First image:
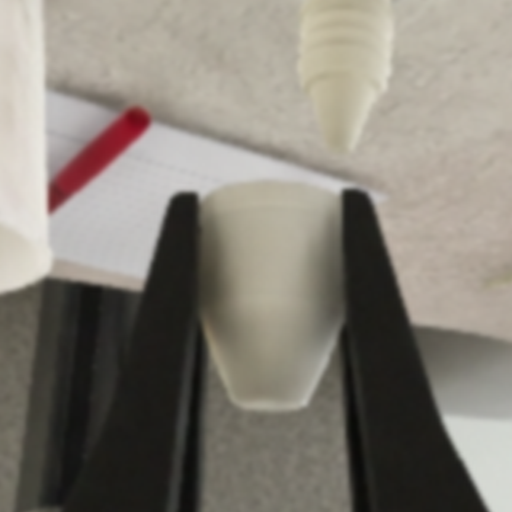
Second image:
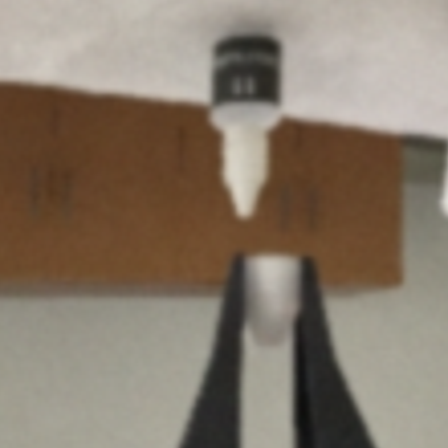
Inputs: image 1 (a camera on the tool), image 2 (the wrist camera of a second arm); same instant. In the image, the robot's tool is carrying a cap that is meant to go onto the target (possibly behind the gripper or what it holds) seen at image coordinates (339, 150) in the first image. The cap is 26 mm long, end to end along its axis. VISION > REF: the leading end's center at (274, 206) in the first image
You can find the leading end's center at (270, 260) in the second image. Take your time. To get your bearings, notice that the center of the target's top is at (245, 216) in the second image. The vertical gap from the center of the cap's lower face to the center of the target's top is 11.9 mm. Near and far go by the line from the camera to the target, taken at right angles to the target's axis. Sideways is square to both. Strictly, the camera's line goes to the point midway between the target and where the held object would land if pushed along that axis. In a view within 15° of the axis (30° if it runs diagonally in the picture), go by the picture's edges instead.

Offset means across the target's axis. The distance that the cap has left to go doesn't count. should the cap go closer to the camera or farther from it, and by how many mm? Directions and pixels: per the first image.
farther from the camera, 9 mm

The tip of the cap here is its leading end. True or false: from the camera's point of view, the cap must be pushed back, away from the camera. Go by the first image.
True

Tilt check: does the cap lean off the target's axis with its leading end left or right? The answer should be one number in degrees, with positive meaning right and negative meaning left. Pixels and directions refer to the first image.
-1

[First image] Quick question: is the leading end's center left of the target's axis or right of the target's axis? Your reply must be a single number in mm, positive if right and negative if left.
-9
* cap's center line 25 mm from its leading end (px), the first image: (269, 400)
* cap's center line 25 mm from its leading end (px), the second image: (270, 343)
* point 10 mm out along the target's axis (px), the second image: (244, 250)
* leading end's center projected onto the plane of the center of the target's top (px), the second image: (270, 220)
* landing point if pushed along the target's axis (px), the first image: (277, 123)

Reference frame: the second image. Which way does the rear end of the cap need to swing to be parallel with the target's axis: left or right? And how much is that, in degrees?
right, 1 degree
